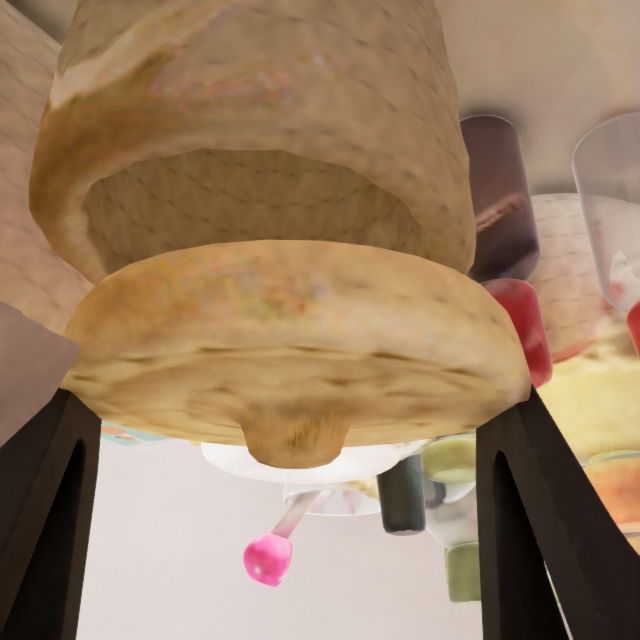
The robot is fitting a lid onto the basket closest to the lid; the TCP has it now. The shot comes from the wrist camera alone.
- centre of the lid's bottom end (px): (296, 329)
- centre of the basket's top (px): (265, 263)
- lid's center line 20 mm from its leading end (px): (294, 443)
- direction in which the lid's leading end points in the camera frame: [0.01, -0.94, 0.35]
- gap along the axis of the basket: 13.7 mm
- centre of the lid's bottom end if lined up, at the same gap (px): (262, 329)
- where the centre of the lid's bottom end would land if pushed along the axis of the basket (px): (297, 264)

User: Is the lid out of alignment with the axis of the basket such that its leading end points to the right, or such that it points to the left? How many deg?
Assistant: 0 degrees

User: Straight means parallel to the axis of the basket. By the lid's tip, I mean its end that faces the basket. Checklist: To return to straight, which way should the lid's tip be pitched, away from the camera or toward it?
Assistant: The tip should be pitched 8° away from the camera.

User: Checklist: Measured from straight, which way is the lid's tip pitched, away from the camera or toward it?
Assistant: The tip is pitched 8° toward the camera.
